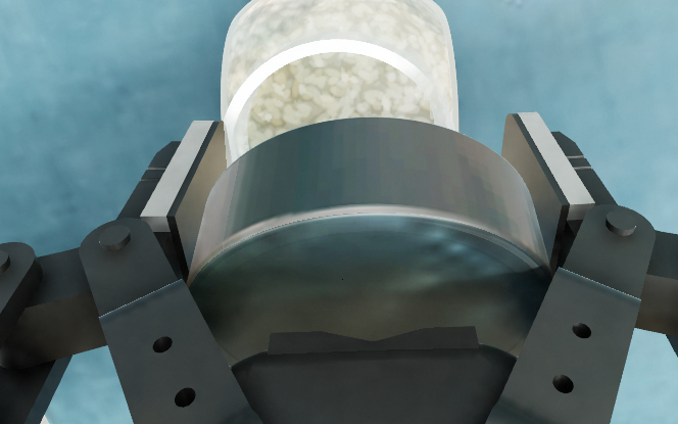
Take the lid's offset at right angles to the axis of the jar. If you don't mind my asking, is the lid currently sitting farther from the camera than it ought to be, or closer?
farther

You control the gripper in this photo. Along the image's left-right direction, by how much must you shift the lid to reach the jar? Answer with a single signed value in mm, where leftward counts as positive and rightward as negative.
+7.4 mm

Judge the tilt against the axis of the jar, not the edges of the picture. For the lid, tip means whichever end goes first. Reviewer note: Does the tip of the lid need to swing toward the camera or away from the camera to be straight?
The tip needs to swing 28° away from the camera.
